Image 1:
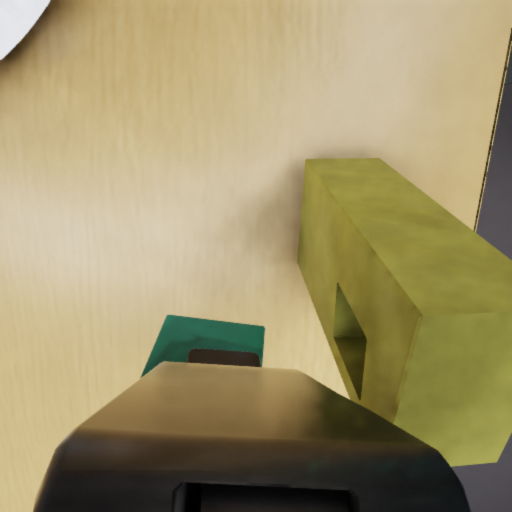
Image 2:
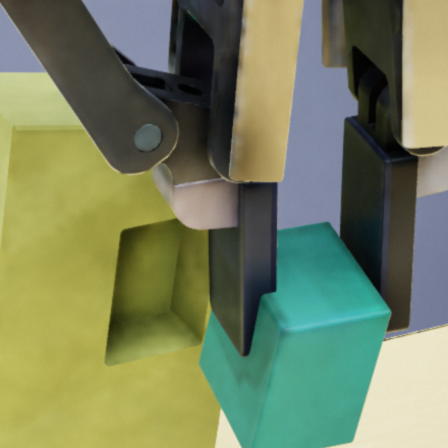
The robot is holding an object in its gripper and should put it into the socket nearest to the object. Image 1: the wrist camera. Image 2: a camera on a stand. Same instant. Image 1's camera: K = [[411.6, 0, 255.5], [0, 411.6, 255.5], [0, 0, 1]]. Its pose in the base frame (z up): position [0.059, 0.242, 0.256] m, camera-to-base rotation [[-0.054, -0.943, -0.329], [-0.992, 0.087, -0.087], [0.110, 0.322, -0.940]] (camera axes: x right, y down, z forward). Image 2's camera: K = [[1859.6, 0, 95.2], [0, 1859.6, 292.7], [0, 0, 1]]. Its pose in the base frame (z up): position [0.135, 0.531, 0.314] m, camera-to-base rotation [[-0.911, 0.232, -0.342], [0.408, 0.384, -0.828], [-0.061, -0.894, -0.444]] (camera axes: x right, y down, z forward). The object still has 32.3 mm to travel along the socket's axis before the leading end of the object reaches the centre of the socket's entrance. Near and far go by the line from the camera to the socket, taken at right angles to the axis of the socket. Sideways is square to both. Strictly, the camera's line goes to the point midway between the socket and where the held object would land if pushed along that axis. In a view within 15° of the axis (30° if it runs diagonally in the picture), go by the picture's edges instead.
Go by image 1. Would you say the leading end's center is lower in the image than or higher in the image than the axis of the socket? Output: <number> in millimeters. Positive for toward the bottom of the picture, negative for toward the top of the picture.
13.7
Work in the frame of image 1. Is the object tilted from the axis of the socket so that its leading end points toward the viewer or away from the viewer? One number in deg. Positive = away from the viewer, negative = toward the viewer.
-5
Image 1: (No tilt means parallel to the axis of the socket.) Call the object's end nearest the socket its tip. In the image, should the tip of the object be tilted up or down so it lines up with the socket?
up
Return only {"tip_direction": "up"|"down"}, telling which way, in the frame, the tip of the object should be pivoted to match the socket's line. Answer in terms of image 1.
{"tip_direction": "up"}
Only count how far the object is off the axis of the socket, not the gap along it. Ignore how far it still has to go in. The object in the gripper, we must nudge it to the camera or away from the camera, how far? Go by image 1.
Away from the camera, 4.4 mm.
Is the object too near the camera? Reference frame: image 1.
Yes
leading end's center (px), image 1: [259, 385]
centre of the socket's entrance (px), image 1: [347, 337]
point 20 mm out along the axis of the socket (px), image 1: [291, 340]
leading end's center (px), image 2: [262, 292]
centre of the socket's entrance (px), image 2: [162, 288]
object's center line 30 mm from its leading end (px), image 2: [316, 379]
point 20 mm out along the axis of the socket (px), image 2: [199, 326]
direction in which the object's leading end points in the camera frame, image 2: [-0.27, -0.55, 0.79]
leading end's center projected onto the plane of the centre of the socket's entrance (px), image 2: [197, 233]
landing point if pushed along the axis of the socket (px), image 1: [356, 378]
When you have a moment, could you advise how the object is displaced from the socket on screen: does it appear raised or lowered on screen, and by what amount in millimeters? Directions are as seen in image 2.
Raised, 14.0 mm
